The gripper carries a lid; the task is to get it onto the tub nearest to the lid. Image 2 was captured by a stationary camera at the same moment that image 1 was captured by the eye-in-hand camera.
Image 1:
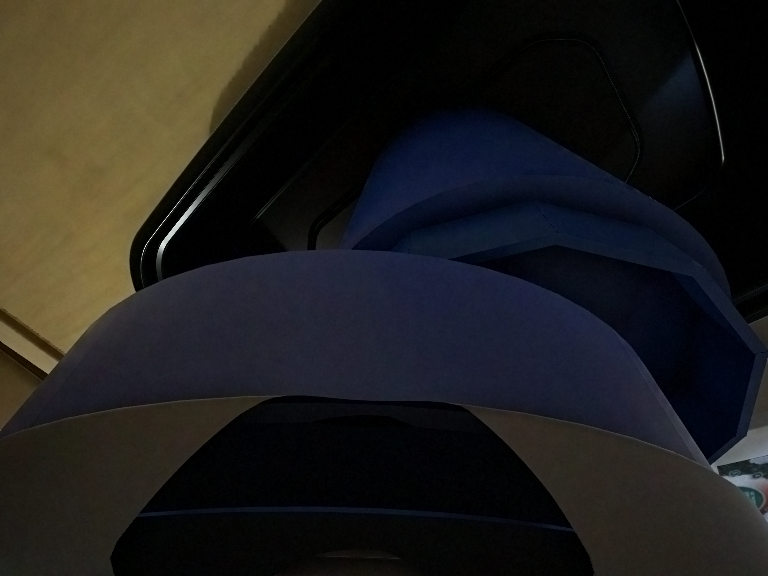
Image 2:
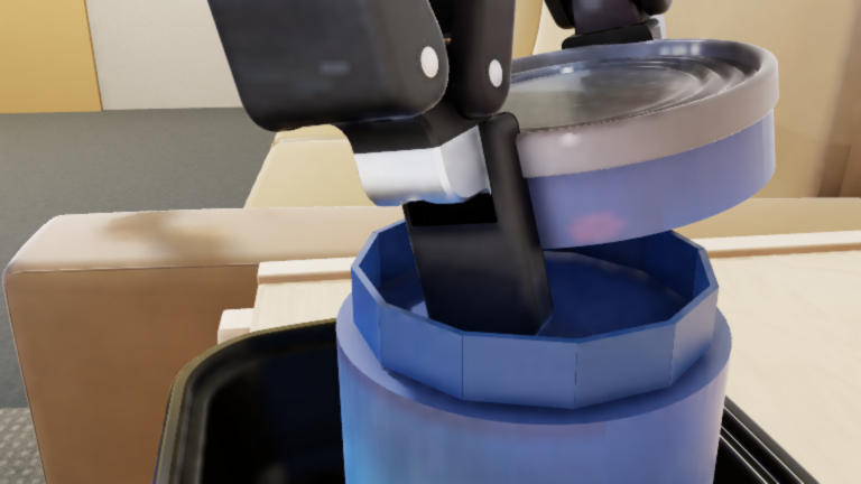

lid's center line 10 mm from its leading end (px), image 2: (574, 129)

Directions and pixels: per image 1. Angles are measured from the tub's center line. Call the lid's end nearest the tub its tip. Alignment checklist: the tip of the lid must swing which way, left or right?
right
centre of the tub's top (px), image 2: (532, 256)
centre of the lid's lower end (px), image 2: (580, 177)

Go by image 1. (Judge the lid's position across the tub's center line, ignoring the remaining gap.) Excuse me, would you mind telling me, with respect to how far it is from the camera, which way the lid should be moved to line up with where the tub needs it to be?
Farther from the camera
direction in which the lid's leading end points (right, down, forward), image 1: [0.01, -0.65, 0.76]

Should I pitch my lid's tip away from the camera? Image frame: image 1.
Yes.

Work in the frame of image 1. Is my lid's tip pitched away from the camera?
No.
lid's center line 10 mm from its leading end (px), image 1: (358, 551)
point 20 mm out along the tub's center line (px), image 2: (536, 151)
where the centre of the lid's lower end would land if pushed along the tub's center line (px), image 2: (578, 217)
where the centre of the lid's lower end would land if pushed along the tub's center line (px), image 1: (369, 414)
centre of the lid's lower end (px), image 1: (362, 465)
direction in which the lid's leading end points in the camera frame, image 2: [0.18, 0.92, 0.36]
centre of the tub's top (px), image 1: (517, 429)

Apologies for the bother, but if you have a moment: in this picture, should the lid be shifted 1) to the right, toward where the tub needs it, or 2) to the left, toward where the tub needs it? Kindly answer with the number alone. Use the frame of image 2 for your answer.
2

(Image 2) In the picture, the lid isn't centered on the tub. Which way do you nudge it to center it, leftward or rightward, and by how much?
Leftward, 8 mm
